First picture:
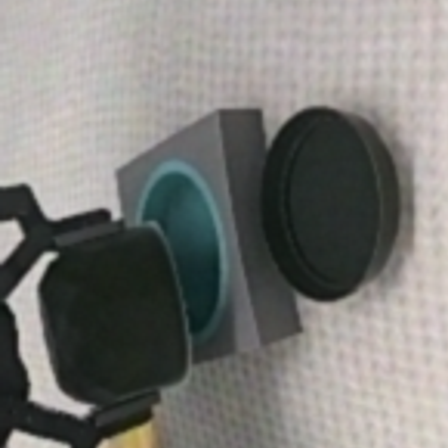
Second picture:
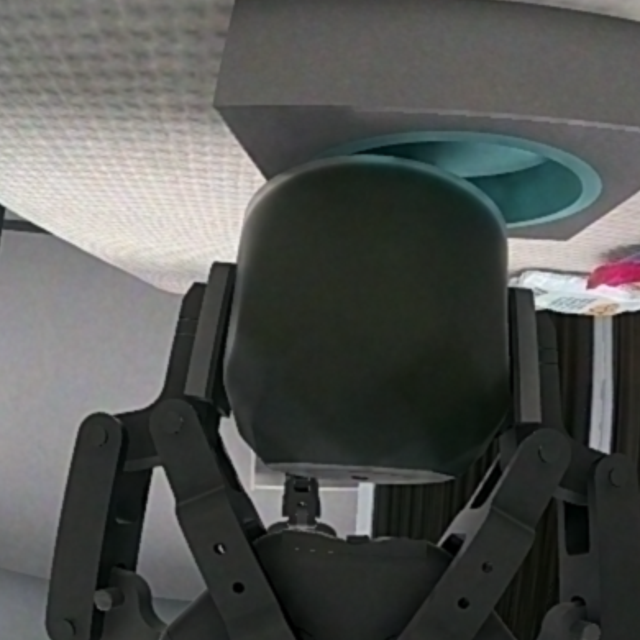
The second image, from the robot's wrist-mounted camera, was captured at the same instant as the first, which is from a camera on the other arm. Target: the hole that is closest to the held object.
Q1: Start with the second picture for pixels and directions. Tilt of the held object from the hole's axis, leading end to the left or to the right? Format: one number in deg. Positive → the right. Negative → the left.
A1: -1

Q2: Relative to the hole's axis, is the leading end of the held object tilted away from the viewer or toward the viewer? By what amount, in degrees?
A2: Away, 19°

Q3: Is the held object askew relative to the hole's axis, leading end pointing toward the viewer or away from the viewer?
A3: Away

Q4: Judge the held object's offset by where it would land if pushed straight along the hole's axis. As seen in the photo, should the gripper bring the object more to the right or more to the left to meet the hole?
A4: It should bring it more to the right.

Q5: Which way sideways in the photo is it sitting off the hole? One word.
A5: left
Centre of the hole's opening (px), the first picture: (177, 254)
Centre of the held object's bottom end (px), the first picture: (166, 303)
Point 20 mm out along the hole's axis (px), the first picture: (147, 261)
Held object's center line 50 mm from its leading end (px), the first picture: (76, 329)
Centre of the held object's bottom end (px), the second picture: (373, 242)
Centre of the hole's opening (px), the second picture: (448, 194)
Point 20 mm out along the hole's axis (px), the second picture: (446, 261)
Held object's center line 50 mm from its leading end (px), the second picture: (364, 413)
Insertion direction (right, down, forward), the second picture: [0.05, -0.98, 0.19]
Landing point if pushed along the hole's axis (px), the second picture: (376, 193)
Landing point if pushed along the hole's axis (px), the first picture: (188, 297)
